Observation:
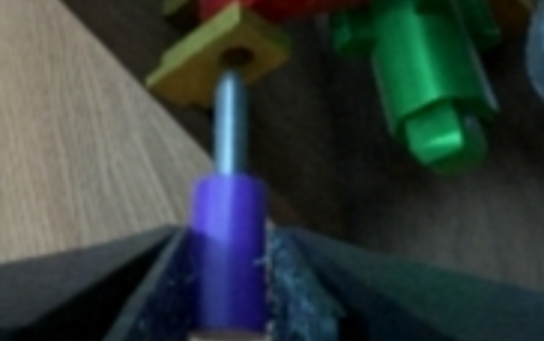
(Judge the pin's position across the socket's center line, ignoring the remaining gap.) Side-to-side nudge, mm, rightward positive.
1 mm

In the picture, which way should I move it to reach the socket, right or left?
right

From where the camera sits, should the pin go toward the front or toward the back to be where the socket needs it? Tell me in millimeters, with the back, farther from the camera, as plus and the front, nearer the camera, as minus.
-2 mm

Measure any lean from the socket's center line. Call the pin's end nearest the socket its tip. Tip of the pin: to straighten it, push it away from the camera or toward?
Away

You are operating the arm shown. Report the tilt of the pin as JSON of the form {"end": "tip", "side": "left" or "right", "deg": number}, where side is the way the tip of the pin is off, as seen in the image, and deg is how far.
{"end": "tip", "side": "right", "deg": 4}

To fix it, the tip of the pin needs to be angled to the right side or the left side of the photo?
It needs to be angled to the left side.

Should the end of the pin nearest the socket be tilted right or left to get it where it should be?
left
